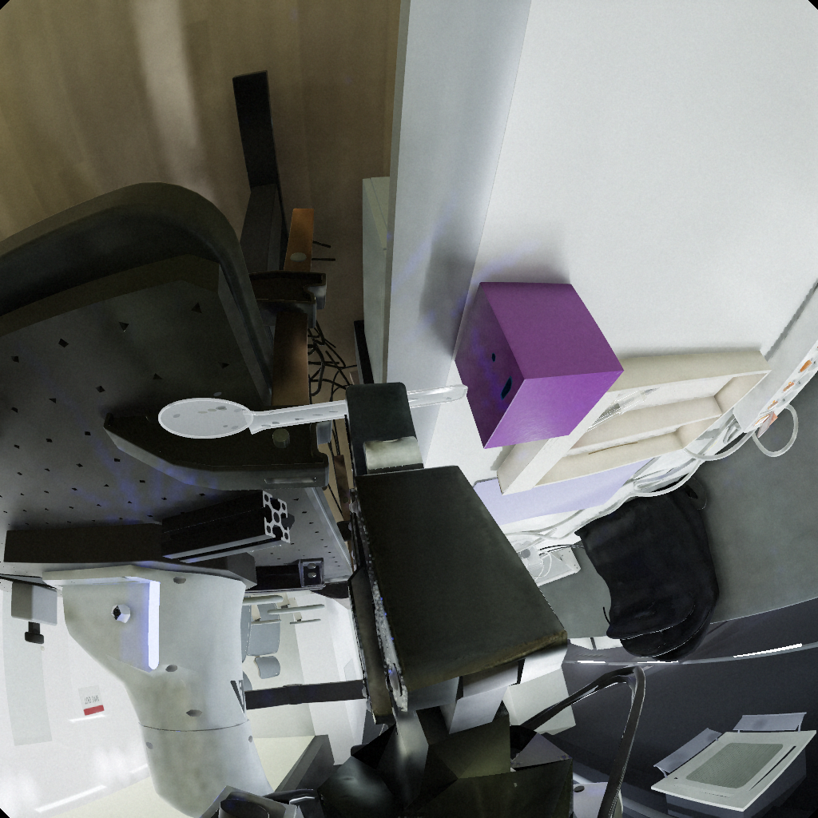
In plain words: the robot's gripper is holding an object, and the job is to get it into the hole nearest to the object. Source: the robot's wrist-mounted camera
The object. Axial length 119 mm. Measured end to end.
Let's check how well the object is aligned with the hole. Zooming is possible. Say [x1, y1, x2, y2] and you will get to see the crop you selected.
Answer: [360, 290, 550, 480]
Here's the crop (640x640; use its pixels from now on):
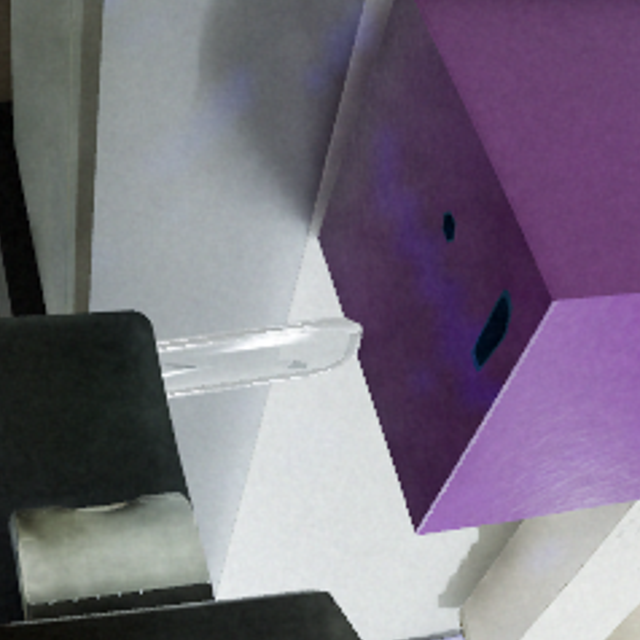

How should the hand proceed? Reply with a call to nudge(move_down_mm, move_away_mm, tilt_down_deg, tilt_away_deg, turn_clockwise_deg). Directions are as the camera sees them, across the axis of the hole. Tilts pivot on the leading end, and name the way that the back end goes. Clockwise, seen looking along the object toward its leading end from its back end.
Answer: nudge(0.3, 3.6, -1, 1, 0)
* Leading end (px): [356, 346]
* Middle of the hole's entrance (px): [492, 334]
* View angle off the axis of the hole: 64°
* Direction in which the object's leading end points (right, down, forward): [0.97, -0.12, 0.22]
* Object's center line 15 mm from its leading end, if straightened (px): [233, 359]
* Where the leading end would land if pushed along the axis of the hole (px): [505, 330]
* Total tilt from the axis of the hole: 1°
